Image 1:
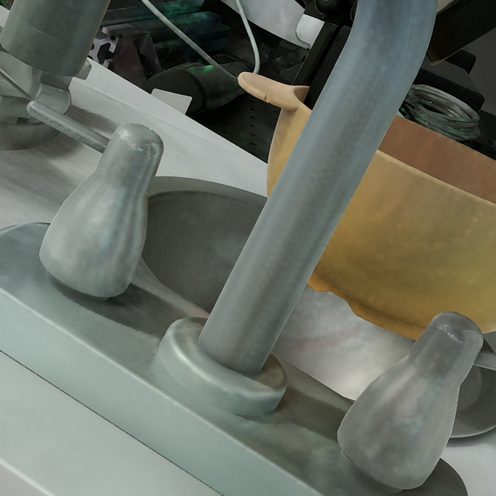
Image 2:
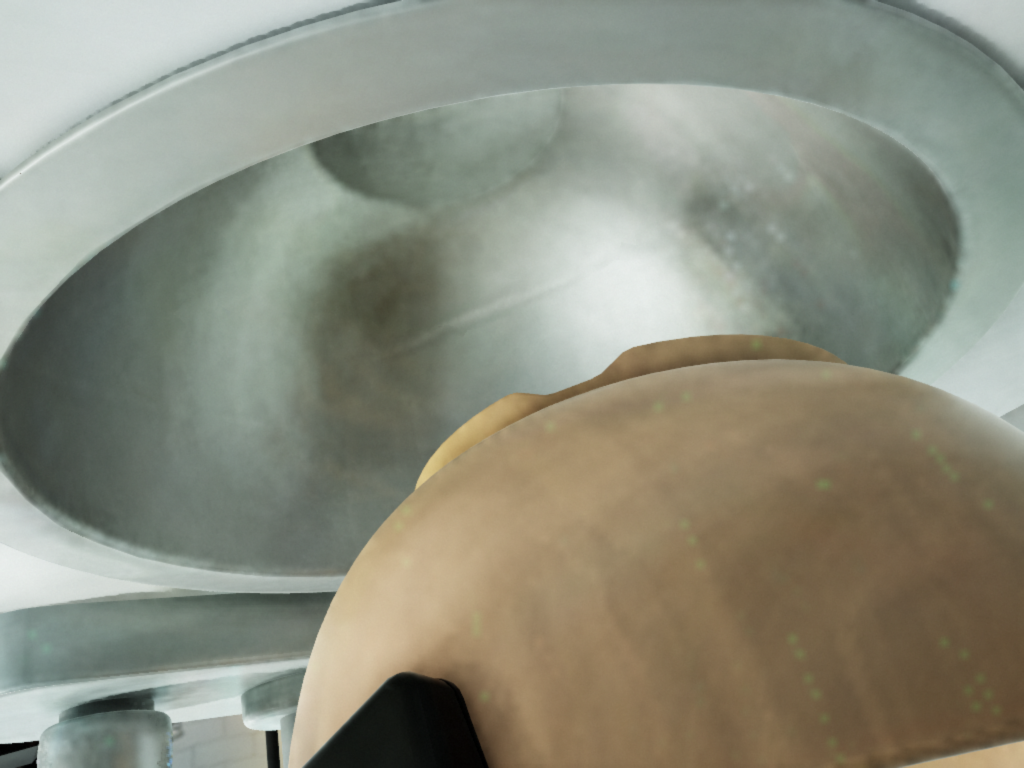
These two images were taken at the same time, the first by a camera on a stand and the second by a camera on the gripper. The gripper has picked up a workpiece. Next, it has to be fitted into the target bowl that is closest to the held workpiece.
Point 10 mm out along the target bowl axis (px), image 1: [322, 270]
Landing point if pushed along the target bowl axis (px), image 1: [361, 318]
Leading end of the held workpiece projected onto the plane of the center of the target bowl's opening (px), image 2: [622, 415]
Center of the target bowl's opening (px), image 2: [503, 423]
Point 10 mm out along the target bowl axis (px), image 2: [516, 480]
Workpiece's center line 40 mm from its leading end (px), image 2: [716, 721]
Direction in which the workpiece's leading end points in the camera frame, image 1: [-0.40, 0.88, 0.26]
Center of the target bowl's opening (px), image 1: [310, 293]
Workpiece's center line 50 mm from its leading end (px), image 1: [434, 173]

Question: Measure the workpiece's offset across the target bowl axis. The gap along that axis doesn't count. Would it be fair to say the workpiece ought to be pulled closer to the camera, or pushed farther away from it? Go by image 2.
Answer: pulled
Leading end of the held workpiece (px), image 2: [639, 472]

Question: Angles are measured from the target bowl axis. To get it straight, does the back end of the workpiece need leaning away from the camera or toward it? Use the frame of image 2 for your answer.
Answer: Away from the camera
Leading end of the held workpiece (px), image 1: [374, 295]
